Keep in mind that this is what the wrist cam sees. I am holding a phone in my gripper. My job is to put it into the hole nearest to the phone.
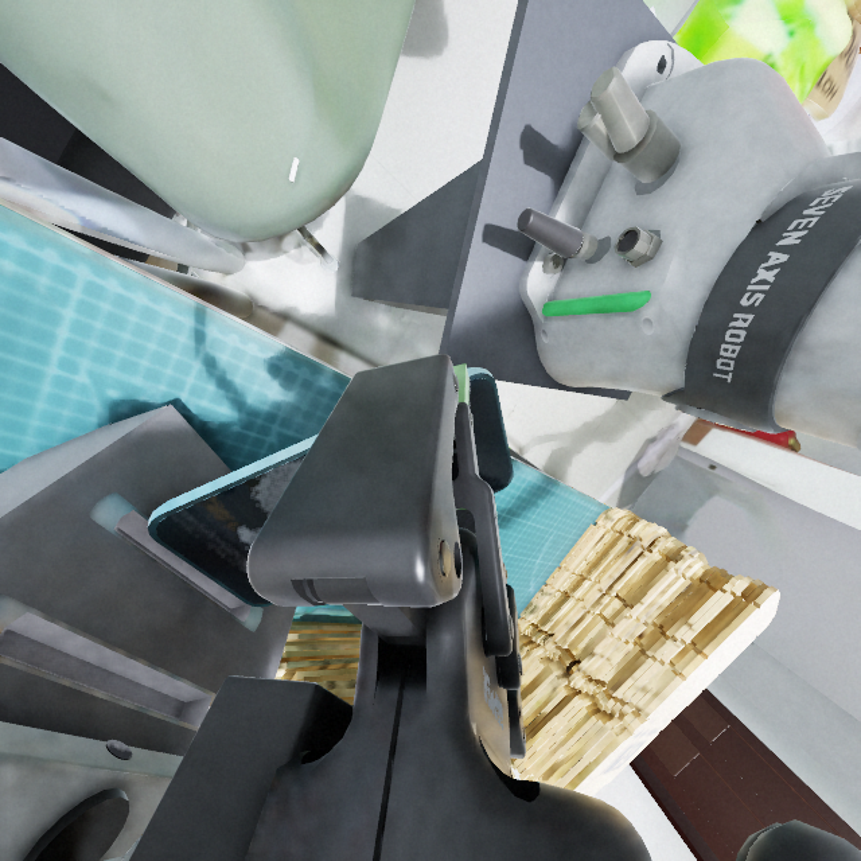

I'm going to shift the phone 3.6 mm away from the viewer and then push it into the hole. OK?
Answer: No. That move goes the wrong way. Swing the phone's back end 11° toward the bottom of the picture and 9° toward the viewer, pivoting on its leading end. Move the phone 3.6 mm toward the viewer. Then push it straight in.
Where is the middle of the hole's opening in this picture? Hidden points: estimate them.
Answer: (195,573)
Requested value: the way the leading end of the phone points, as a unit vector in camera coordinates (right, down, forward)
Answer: [-0.90, 0.42, -0.10]
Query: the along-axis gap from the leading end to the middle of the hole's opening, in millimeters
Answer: 2.4
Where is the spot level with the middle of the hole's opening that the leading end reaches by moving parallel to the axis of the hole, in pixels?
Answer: (202,570)
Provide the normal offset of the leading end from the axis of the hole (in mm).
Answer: 3.6
